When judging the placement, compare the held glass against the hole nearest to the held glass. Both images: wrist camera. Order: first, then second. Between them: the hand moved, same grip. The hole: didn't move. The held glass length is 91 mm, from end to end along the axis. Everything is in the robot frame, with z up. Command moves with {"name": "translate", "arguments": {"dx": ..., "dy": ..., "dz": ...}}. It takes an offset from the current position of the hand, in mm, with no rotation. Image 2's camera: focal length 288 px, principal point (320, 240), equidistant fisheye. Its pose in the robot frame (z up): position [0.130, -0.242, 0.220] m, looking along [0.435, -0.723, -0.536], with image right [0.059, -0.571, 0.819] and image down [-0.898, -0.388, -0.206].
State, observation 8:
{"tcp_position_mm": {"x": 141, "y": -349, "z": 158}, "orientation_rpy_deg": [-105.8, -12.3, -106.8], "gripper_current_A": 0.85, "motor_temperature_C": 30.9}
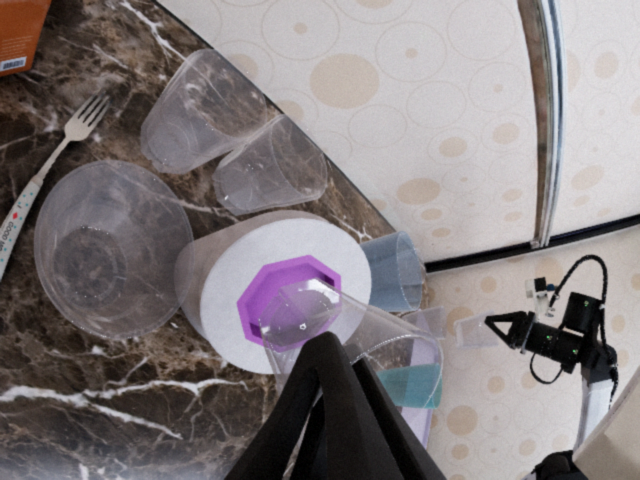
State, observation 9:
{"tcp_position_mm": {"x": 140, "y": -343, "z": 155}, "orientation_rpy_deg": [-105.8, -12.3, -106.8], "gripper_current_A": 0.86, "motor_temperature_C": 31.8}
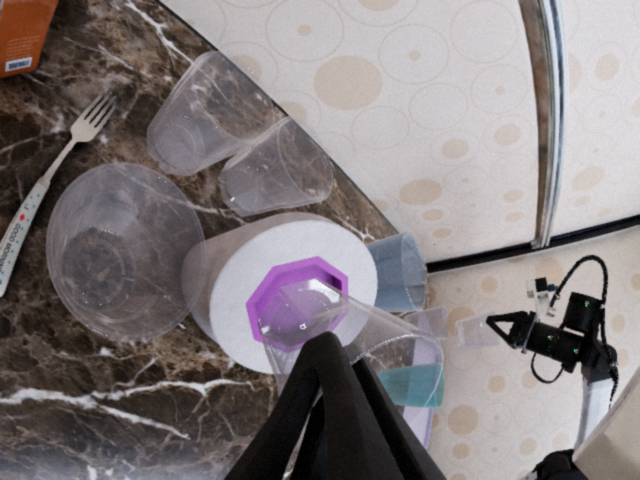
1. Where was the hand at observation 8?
{"x": 141, "y": -349, "z": 158}
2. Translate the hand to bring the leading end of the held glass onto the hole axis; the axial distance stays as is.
{"name": "translate", "arguments": {"dx": 3, "dy": -1, "dz": 3}}
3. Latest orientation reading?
[-105.8, -12.3, -106.8]
